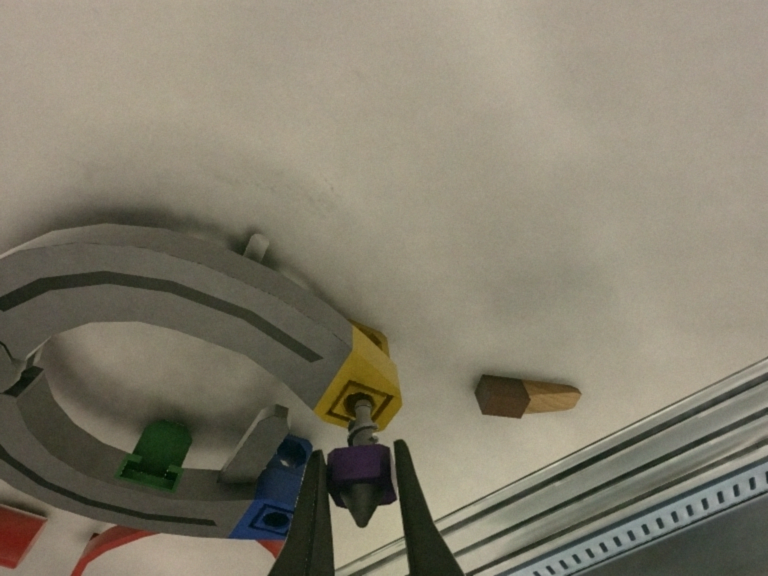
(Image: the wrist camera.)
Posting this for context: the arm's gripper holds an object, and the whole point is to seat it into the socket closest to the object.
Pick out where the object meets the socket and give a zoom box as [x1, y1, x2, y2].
[280, 350, 420, 490]
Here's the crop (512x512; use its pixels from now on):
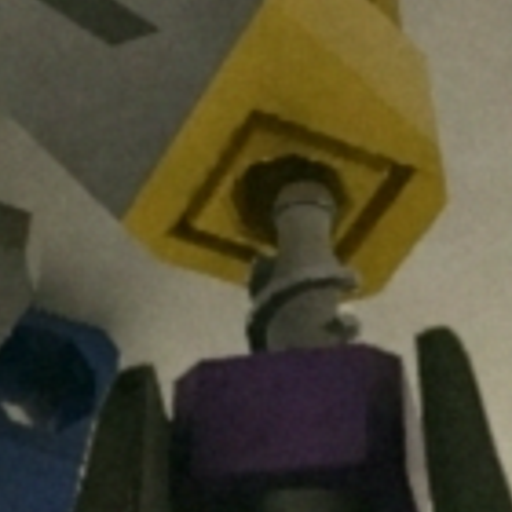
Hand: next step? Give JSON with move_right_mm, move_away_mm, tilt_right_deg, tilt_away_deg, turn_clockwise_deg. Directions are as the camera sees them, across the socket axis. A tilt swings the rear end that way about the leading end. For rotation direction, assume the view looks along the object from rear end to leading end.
{"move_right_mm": -1.8, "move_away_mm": 3.5, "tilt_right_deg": 3, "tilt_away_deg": -10, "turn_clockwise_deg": 0}
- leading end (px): (304, 193)
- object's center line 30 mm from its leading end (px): (301, 478)
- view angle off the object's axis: 55°
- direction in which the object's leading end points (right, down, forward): [-0.03, -0.64, 0.77]
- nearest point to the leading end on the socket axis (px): (289, 218)
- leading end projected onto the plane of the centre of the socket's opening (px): (303, 177)
